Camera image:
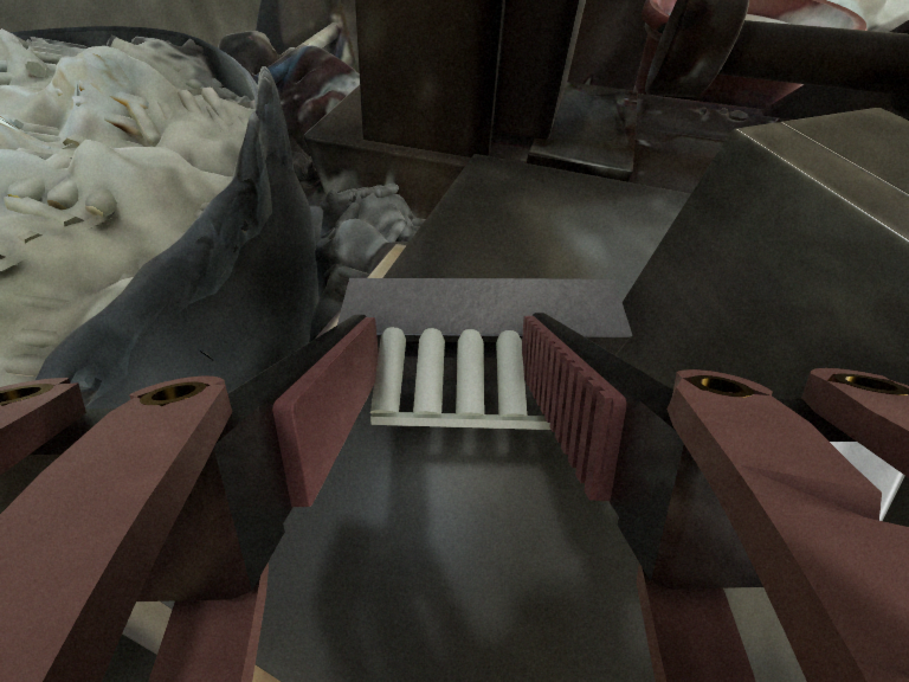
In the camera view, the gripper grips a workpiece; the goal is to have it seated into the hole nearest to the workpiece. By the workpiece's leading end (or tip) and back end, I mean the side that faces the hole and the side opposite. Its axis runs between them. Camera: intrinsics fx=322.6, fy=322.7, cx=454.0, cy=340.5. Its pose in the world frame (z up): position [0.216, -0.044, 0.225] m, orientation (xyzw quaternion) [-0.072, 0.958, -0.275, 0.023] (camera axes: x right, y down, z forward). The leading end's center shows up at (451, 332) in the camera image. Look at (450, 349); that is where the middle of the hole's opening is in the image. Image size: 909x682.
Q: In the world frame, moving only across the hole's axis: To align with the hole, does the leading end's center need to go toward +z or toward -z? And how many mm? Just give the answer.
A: 14.2 mm -z
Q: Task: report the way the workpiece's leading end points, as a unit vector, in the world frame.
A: [0.12, -0.99, 0.11]
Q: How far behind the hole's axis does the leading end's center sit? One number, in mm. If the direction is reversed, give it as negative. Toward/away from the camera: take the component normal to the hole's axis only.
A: -14.2
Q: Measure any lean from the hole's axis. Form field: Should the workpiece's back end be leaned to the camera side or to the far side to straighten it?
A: The back end should be leaned 6° to the camera side.
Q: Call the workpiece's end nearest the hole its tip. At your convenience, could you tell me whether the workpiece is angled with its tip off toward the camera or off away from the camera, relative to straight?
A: Toward
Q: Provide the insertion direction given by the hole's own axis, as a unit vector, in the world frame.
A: [0.13, -0.99, 0.00]
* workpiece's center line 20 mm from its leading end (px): (449, 389)
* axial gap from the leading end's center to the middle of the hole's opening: 1.6 mm
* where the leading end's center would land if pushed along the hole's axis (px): (451, 328)
